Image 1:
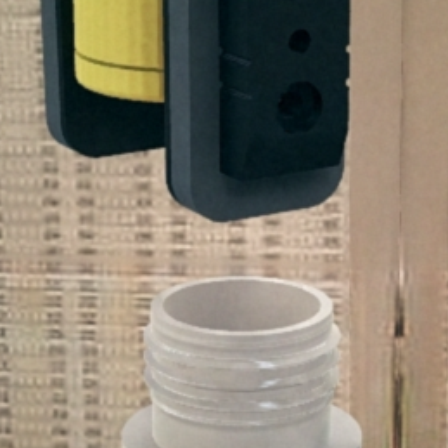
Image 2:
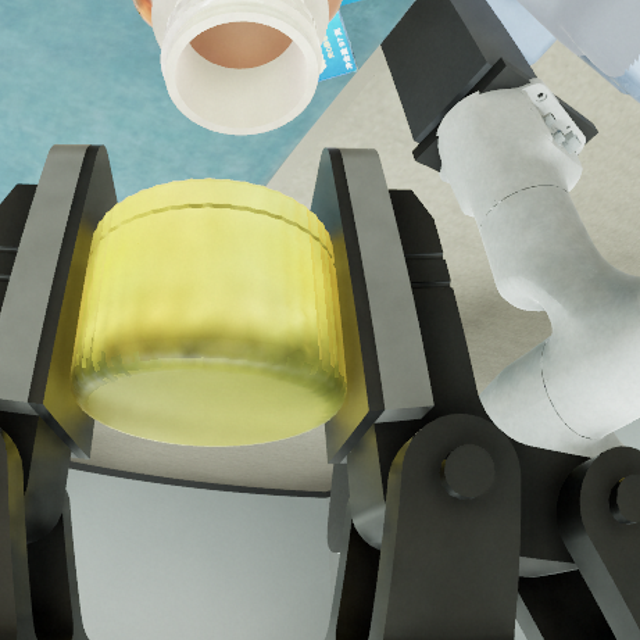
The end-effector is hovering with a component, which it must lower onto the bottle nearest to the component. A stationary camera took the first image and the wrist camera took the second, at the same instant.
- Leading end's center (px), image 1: (193, 78)
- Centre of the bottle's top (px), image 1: (241, 304)
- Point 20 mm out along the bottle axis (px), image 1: (241, 161)
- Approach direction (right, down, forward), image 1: [0.00, 0.96, 0.28]
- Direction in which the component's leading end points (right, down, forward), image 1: [0.01, 0.96, 0.29]
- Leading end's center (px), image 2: (211, 256)
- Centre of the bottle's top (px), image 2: (241, 78)
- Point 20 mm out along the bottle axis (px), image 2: (243, 167)
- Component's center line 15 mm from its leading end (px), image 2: (208, 363)
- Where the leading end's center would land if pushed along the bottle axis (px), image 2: (217, 102)
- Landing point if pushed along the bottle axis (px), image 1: (195, 302)
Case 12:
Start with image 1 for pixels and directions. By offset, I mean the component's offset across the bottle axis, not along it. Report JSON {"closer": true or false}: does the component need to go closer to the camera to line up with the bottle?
{"closer": true}
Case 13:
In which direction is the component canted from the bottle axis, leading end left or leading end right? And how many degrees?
0°
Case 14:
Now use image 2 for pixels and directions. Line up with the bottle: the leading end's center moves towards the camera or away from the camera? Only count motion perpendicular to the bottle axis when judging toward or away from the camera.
Towards
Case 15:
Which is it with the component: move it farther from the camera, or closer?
Move it closer to the camera, 5.0 mm.
